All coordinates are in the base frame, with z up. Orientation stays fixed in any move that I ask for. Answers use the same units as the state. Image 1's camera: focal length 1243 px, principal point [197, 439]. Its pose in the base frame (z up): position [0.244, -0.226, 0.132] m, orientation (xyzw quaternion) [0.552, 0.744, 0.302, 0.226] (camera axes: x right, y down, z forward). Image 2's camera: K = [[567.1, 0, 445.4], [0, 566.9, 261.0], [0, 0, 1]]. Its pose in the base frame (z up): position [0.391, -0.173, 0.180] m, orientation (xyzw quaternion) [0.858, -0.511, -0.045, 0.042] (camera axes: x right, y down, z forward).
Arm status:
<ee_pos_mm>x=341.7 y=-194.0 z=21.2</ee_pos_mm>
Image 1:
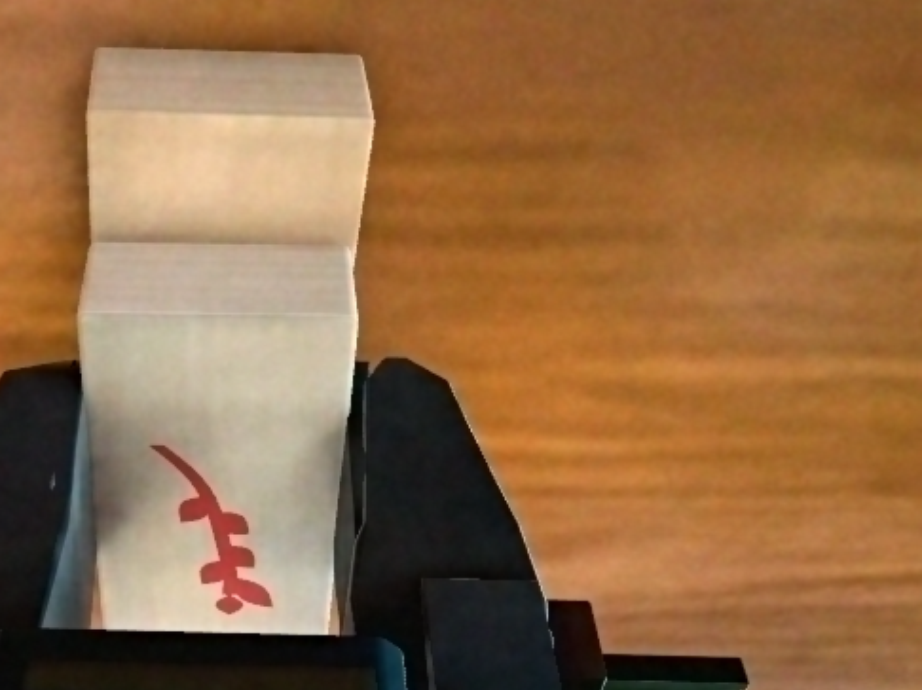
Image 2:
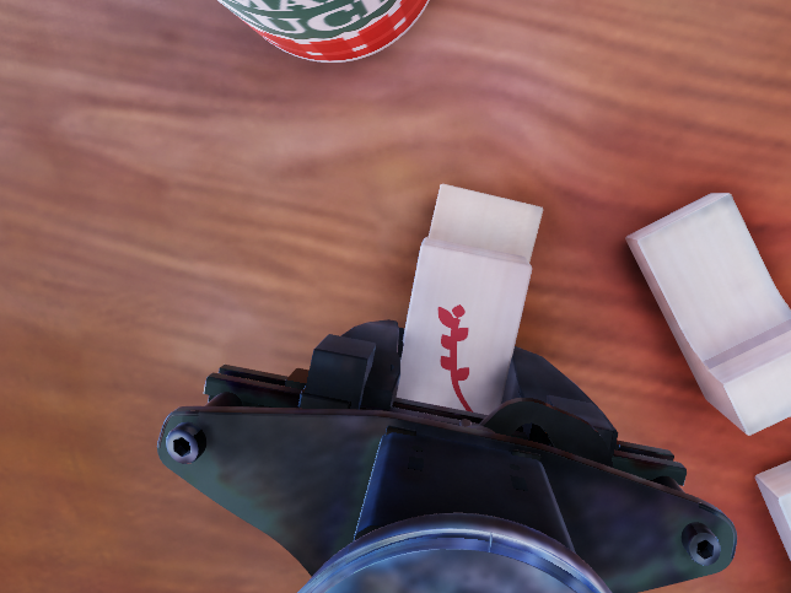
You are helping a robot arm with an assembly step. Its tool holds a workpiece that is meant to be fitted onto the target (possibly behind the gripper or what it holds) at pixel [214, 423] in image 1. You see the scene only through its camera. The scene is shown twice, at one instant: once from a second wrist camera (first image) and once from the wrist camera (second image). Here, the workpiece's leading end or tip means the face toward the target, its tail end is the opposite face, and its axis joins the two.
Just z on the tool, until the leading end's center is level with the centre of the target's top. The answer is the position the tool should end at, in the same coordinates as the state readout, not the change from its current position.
x=341.7 y=-194.0 z=17.2
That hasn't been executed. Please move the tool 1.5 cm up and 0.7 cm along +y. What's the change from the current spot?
x=0.0 y=7.0 z=15.0
